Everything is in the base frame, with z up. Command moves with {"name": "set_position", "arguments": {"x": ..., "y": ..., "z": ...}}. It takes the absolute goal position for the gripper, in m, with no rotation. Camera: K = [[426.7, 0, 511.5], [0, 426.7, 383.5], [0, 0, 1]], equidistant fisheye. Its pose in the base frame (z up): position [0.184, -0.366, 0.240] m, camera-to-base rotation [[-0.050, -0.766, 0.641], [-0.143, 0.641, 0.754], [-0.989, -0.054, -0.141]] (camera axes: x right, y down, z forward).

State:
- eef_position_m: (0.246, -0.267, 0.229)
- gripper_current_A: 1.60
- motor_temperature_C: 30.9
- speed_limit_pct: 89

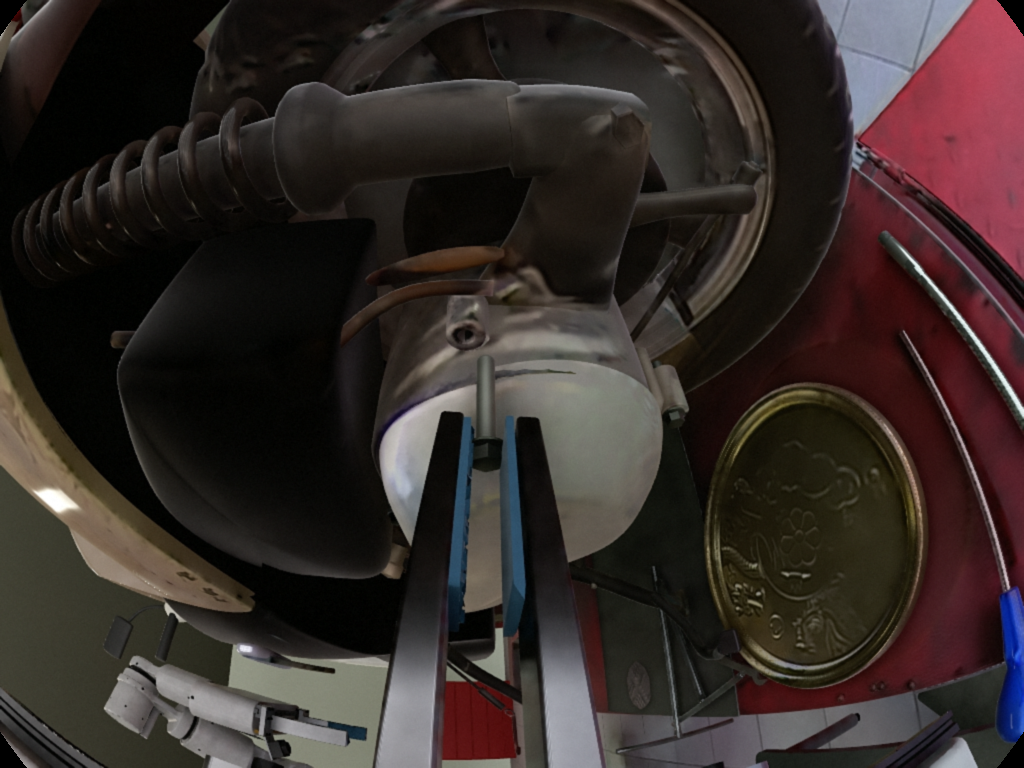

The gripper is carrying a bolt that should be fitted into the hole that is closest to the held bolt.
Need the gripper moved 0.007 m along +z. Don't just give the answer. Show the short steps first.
Now at (0.246, -0.267, 0.229)
Move by (0.000, 0.000, 0.007)
x: 0.246 + 0.000 = 0.246
y: -0.267 + 0.000 = -0.267
z: 0.229 + 0.007 = 0.236
So: {"name": "set_position", "arguments": {"x": 0.246, "y": -0.267, "z": 0.236}}

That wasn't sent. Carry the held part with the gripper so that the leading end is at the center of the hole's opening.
{"name": "set_position", "arguments": {"x": 0.262, "y": -0.262, "z": 0.236}}
